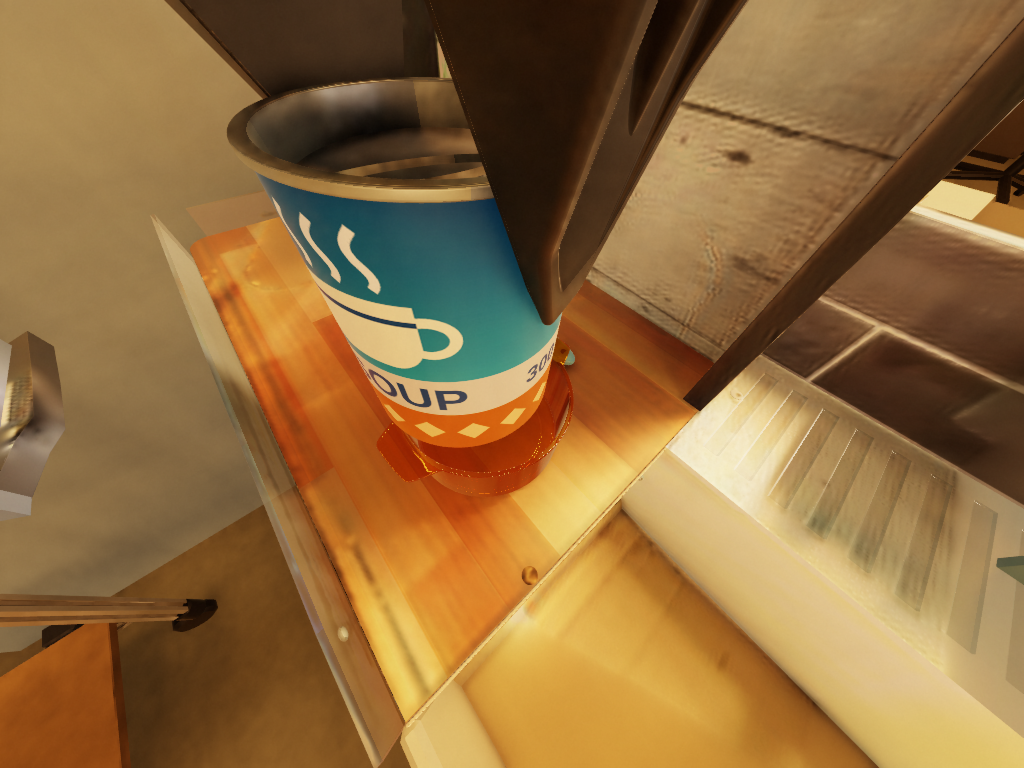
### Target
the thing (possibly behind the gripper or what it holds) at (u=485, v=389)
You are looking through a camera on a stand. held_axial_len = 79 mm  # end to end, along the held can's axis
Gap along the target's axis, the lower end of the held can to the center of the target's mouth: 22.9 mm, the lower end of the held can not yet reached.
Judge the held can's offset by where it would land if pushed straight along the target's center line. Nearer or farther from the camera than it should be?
nearer

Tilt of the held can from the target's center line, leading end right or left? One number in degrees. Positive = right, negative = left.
0

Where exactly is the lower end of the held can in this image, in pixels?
(464, 372)

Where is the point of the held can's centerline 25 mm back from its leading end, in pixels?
(458, 325)

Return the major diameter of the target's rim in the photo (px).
171 px

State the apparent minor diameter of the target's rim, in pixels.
141 px

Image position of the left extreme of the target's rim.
(397, 398)

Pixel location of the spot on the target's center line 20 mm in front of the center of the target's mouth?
(483, 362)

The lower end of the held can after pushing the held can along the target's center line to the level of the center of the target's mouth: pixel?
(469, 403)
